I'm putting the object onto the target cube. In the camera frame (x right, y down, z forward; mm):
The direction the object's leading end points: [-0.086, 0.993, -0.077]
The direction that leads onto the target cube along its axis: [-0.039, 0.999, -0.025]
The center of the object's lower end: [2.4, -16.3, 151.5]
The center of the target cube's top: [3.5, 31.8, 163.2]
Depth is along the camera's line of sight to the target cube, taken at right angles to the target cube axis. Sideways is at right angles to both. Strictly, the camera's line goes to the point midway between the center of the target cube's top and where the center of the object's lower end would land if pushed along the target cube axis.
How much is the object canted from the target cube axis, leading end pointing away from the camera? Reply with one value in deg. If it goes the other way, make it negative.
-3
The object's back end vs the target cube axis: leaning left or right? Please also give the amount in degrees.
right, 3 deg
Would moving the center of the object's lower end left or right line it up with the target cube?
right
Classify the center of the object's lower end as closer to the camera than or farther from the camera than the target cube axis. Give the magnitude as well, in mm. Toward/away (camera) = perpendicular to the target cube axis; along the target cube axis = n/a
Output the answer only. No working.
closer, 13 mm
